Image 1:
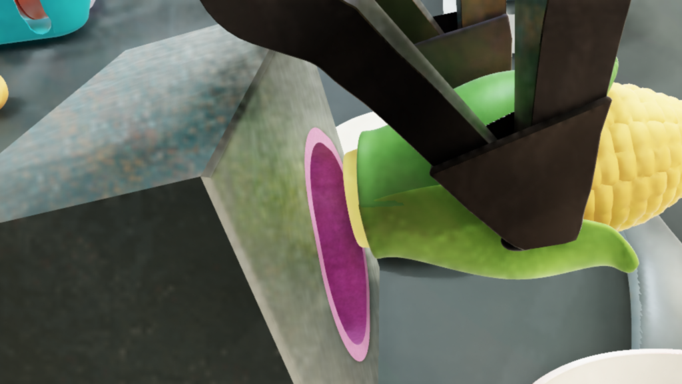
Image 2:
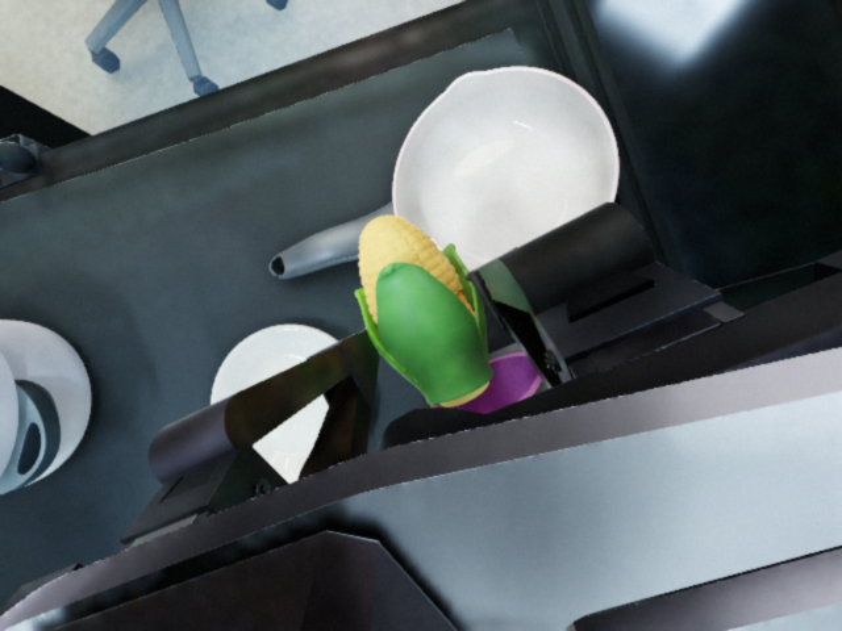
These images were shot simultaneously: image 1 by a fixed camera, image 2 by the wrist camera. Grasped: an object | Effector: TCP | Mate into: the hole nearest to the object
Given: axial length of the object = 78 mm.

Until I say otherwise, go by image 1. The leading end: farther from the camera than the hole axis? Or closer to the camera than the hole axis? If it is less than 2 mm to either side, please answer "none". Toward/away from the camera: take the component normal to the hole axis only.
farther
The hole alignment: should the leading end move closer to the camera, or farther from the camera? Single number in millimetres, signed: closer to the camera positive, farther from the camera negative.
5.5
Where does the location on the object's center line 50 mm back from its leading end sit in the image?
(573, 165)
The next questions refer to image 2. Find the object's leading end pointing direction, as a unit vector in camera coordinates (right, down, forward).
[0.45, 0.89, 0.11]
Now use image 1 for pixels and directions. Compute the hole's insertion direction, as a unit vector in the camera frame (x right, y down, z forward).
[-0.96, 0.21, 0.19]
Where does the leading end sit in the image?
(352, 200)
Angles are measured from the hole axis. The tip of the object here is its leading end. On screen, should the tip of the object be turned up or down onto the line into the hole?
down
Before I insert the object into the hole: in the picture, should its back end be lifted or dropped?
Lifted
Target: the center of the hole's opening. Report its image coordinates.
(342, 240)
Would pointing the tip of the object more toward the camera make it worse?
Yes
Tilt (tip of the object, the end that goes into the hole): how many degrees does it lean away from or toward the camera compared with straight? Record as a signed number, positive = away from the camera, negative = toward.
-2°
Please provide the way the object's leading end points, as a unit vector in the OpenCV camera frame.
[-0.98, 0.16, 0.15]
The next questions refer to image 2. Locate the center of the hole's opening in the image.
(487, 385)
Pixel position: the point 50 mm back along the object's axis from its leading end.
(409, 282)
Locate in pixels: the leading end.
(464, 392)
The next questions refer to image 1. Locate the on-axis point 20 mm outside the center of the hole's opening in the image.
(430, 222)
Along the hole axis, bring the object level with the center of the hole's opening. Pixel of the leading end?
(340, 202)
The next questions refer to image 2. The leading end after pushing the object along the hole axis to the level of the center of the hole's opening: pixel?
(467, 398)
